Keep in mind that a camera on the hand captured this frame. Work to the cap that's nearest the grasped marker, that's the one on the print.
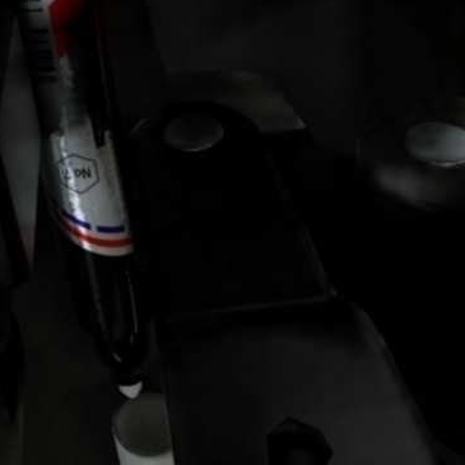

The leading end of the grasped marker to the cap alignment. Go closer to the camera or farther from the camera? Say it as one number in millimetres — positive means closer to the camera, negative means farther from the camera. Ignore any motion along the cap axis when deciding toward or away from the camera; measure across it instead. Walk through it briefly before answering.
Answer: Leading end at (132, 395), cap at (148, 420)
Gap along the axis ≈ 7.1 mm
Pushed straight in, it lands at (138, 423)
Its miss has a component of 1.1 px closer to the camera
Scale that way ≈ 5.03 px/mm
Offset = 1.1 / 5.03 = 0.2 mm
Answer: -0.2
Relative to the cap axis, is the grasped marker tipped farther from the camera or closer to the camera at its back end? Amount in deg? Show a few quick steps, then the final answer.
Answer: Leading end at (132, 395)
50 mm back along its center line: (86, 163)
If it were straight, that would be at (86, 163)
The difference has a component of 0.7 px closer to the camera
At about 3.55 px/mm, that's 0.7 / 3.55 = 0.2 mm
Its back end leans asin(0.2 / 50) = 0° that way
Answer: 0°
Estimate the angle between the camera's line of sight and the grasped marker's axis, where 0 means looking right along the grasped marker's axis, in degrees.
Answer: 40°
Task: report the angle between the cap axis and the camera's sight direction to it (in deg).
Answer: 39°
